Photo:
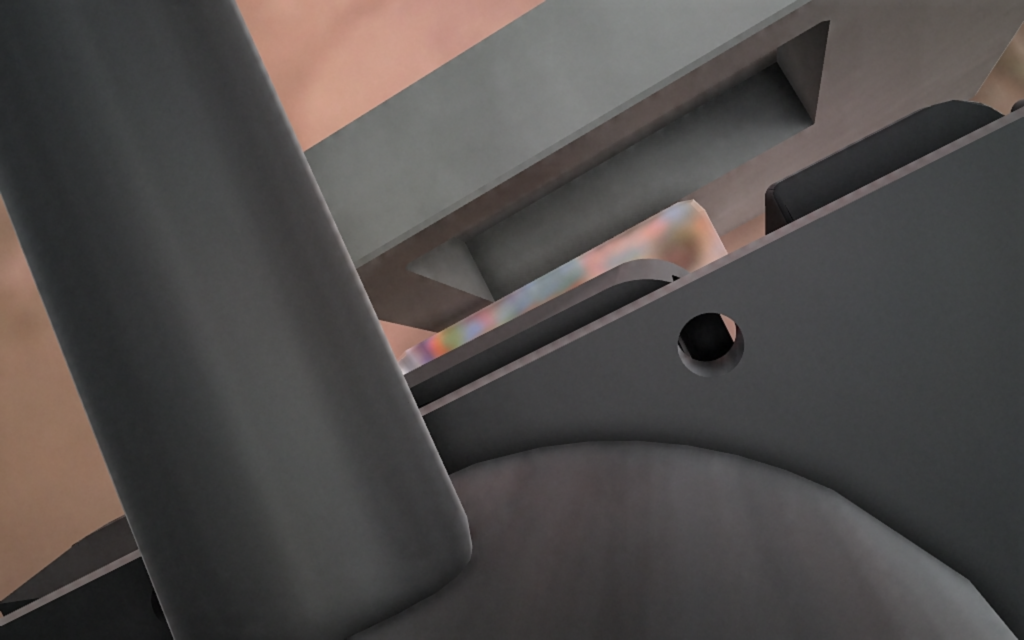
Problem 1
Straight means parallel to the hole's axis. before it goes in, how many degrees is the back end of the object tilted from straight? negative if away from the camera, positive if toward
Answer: +4°
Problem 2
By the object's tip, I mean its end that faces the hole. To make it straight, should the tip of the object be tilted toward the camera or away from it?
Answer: The tip should be tilted 4° toward the camera.
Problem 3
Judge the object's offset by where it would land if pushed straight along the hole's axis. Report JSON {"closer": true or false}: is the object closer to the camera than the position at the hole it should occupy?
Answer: {"closer": false}
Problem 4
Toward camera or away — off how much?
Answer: 36 mm away from the camera.
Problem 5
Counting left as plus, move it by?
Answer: -17 mm
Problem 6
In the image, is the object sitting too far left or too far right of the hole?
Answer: Left
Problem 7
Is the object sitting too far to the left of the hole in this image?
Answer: Yes
